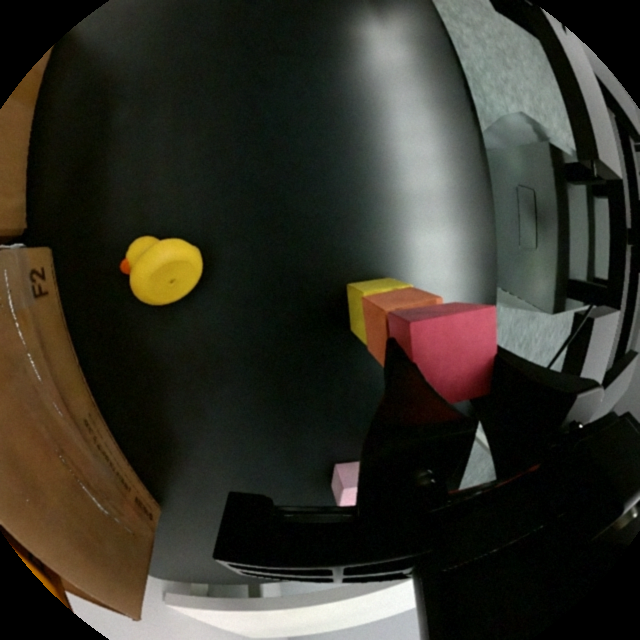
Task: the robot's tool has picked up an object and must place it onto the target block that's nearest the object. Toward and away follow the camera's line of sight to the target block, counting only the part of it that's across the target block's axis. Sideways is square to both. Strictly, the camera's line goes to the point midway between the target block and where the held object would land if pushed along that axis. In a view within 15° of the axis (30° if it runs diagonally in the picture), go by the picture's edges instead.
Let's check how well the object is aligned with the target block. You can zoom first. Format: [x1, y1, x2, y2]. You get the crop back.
[310, 260, 490, 440]
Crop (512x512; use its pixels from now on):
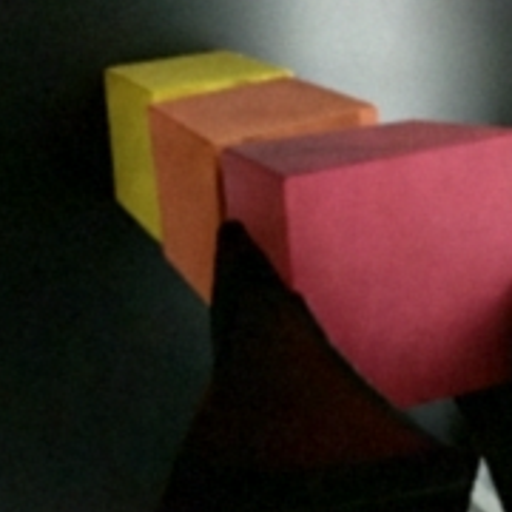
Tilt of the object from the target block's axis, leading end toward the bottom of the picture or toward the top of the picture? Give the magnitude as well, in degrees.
Down, 1 deg
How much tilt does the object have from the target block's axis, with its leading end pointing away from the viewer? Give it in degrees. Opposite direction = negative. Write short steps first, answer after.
Leading end at (329, 231)
30 mm back along its center line: (405, 277)
If it were straight, that would be at (437, 303)
The difference has a component of 35.8 px toward the viewer
At about 4.73 px/mm, that's 35.8 / 4.73 = 7.6 mm
Its rear end leans asin(7.6 / 30) = 15° that way, so its leading end points away from the viewer
=> 15
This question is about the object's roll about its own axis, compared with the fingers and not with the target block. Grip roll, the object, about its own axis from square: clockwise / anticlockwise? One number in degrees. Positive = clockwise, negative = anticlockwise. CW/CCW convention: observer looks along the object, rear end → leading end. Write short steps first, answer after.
Across its leading end, its midline runs from (321, 131) to (334, 325)
Square in the fingers, that would run from (330, 130) to (325, 327)
So it's rolled about 5° anticlockwise
=> -5
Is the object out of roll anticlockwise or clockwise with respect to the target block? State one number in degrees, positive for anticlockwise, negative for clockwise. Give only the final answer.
-3
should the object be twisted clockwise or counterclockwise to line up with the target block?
counterclockwise
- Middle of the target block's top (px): (306, 216)
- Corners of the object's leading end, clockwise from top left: (218, 145), (415, 117), (423, 307), (237, 343)
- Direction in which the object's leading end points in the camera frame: [0.03, -0.13, 0.99]
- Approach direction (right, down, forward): [-0.18, -0.27, 0.95]
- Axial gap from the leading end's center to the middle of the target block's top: 7.4 mm
